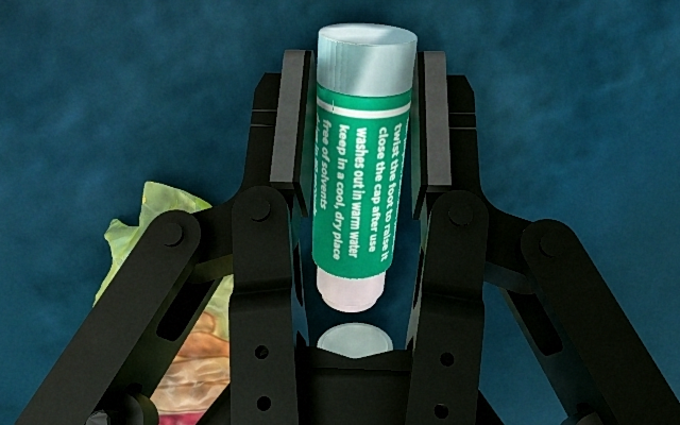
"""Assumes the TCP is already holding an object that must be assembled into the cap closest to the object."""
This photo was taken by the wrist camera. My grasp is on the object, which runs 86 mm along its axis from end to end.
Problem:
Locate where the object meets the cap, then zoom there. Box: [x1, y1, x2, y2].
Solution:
[100, 25, 500, 425]
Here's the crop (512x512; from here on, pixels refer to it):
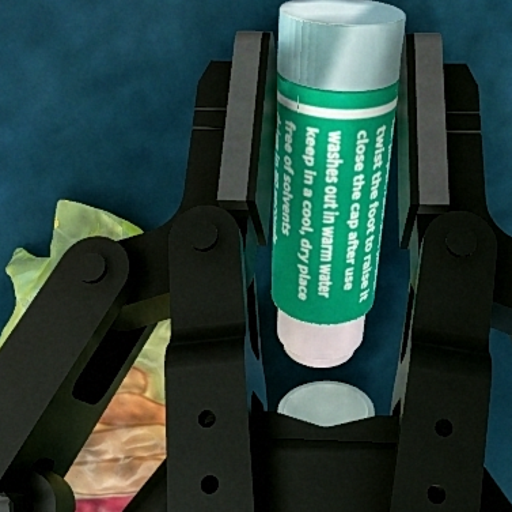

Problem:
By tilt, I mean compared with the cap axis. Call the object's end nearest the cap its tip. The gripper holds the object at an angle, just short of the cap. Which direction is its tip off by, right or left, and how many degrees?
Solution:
Left, 4 degrees

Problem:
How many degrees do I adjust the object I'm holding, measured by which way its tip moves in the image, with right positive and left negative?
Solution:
4°

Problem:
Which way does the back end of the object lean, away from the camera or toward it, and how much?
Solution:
Toward the camera, 6 degrees.

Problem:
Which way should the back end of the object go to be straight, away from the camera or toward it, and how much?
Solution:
Away from the camera, 6 degrees.

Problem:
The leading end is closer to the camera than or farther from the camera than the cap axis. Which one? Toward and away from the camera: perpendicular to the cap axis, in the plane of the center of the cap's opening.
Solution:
farther

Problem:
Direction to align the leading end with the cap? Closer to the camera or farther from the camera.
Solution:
closer

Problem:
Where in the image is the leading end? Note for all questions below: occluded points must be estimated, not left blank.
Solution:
(319, 344)

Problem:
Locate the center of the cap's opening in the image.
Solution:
(325, 409)

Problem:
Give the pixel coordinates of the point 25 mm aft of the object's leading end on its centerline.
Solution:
(324, 264)

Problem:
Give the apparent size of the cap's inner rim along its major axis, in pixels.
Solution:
83

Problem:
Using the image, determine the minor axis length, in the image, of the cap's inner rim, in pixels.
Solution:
52

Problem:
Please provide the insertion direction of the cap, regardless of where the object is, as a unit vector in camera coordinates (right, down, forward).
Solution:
[0.03, 0.91, 0.41]

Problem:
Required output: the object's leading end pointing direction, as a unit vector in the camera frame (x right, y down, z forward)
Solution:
[-0.05, 0.86, 0.50]

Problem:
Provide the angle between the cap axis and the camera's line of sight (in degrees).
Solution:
52

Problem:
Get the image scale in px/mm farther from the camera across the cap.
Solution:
2.3

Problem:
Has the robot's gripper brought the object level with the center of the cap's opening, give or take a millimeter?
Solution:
no

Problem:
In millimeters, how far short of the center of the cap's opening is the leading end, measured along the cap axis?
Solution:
19.2 mm

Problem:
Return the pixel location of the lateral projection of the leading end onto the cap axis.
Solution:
(324, 349)

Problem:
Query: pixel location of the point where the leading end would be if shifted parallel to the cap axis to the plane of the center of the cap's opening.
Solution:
(320, 403)
